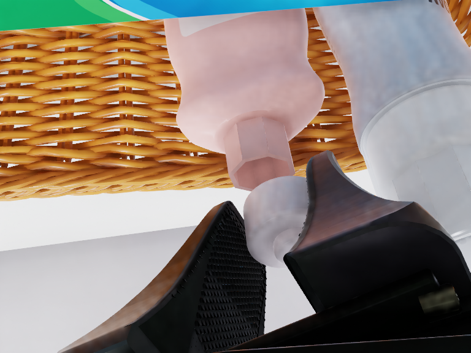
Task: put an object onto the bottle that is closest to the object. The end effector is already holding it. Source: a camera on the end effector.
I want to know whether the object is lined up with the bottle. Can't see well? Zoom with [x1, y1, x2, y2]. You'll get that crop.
[160, 100, 360, 300]
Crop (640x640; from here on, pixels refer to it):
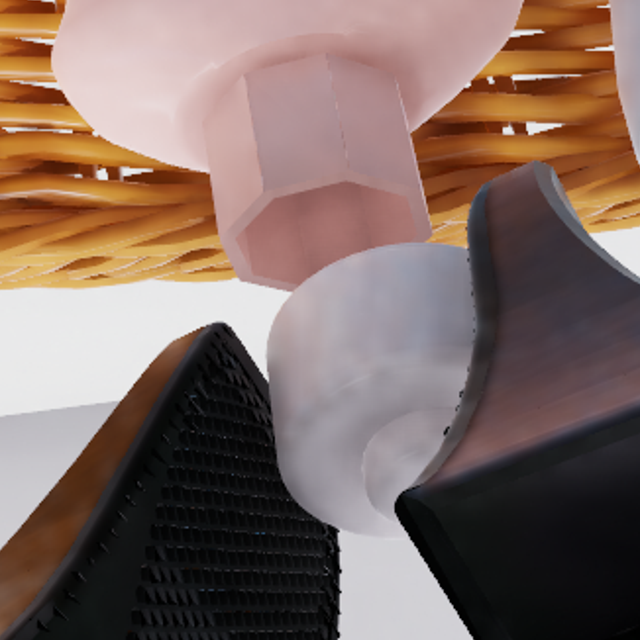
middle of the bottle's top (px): [326, 236]
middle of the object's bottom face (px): [401, 335]
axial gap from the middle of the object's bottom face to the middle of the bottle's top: 0.83 cm
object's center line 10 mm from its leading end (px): [417, 417]
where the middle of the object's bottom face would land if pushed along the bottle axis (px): [385, 260]
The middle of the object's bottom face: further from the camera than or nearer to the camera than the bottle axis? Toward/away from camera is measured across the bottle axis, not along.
further
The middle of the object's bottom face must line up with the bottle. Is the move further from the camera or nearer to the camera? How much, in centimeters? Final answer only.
0.61 cm nearer
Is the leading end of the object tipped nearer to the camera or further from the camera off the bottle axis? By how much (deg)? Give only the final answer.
13 deg further
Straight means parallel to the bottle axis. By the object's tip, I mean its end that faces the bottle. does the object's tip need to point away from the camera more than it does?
no
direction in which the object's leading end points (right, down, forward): [-0.07, -0.69, 0.72]
